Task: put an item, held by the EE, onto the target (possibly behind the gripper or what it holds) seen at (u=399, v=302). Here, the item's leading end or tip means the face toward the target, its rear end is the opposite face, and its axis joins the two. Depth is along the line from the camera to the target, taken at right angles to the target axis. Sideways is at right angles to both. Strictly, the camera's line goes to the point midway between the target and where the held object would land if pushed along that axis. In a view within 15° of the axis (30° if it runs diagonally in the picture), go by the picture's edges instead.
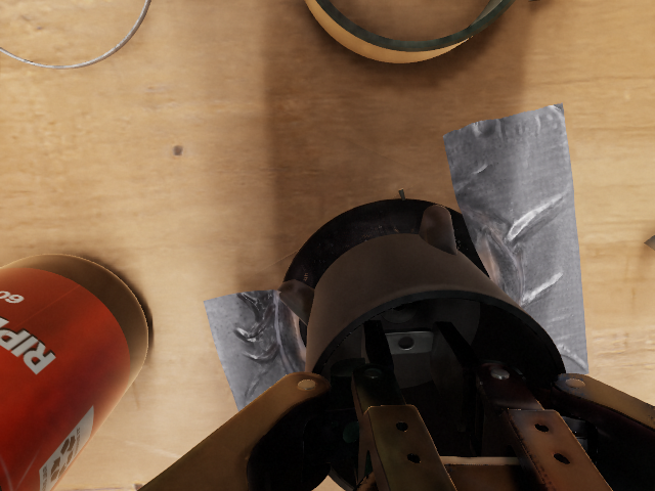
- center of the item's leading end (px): x=404, y=338
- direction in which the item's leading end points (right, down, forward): [0.00, -0.36, 0.93]
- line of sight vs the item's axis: 34.8 degrees
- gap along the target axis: 21.0 mm
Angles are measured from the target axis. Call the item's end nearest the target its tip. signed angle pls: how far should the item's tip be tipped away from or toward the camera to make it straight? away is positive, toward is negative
+5.4°
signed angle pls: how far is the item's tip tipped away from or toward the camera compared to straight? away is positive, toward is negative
-5.4°
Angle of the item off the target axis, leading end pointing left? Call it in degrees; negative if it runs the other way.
-3.1
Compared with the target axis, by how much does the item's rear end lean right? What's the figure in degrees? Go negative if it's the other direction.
-3.1
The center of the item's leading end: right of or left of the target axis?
left
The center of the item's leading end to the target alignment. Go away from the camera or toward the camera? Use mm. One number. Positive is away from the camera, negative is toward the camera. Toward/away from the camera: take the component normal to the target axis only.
-5.2
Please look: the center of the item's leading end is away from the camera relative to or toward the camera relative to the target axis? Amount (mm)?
away, 5.2 mm
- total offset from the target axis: 6.4 mm
